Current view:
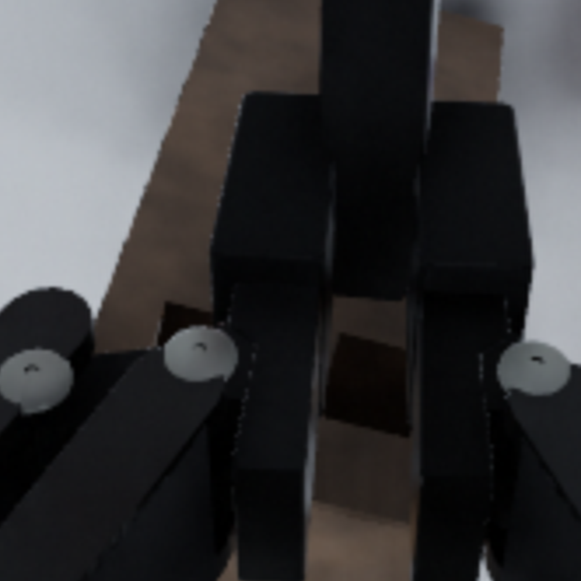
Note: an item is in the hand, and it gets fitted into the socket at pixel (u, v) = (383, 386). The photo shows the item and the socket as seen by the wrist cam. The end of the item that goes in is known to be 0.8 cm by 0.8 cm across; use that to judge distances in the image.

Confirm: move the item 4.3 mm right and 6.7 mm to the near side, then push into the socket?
No. That move goes the wrong way. Swing the item's rear end 13.1° right and 4.3° to the near side, pivoting on its leading end. Move the item 4.3 mm right and 6.7 mm to the far side. Then slide it straight in.
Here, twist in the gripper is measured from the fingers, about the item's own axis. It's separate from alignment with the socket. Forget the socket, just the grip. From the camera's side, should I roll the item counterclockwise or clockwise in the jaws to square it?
counterclockwise
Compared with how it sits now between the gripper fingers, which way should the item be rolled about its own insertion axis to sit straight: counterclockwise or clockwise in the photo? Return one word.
counterclockwise
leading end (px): [370, 278]
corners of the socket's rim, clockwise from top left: [337, 331], [440, 357], [431, 444], [321, 416]
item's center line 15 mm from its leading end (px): [376, 125]
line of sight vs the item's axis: 50.7°
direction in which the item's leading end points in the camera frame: [-0.05, 0.86, 0.51]
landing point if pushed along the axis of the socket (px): [320, 423]
